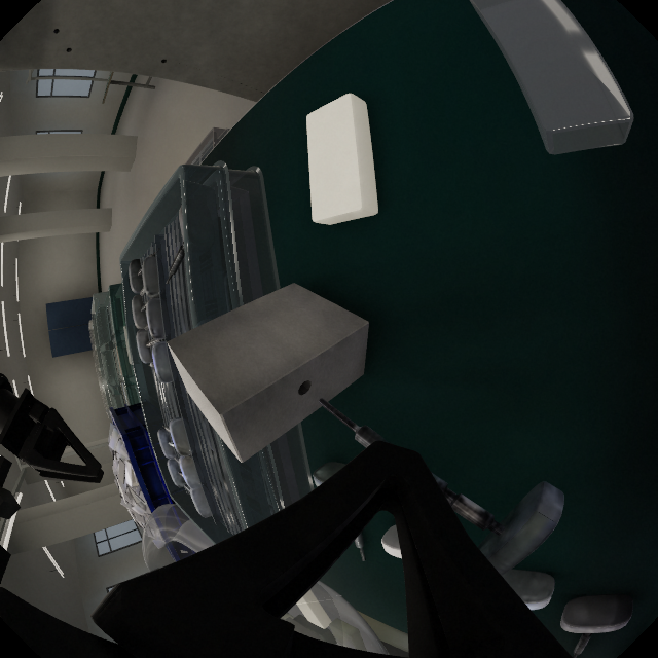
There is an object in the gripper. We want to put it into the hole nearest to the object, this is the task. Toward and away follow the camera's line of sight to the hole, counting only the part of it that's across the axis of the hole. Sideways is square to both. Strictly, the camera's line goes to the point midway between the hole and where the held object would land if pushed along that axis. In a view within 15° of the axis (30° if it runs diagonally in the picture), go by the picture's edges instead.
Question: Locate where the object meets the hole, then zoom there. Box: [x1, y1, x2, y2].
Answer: [270, 350, 390, 470]
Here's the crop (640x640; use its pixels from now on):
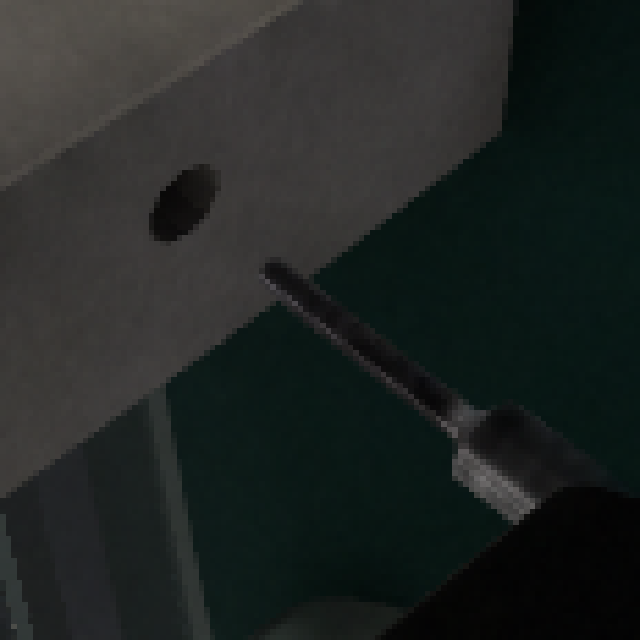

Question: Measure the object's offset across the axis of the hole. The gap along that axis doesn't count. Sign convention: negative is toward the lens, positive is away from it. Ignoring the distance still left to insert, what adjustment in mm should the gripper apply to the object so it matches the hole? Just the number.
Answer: 2.4

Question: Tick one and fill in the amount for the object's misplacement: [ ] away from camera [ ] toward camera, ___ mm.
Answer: Toward camera, 2.4 mm

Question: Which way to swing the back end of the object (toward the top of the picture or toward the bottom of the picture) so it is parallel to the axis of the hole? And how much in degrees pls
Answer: up, 1 degree

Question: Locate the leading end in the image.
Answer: [265, 268]

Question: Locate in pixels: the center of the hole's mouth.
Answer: [184, 203]

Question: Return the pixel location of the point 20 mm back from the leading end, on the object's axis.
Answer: [497, 448]

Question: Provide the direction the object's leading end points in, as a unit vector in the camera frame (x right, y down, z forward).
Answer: [-0.69, -0.43, 0.58]

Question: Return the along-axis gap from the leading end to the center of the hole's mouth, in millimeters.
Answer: 9.4 mm

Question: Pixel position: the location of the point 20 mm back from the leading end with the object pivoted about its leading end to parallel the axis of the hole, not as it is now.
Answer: [500, 446]

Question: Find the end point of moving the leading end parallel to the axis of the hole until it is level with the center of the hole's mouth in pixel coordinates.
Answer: [169, 192]
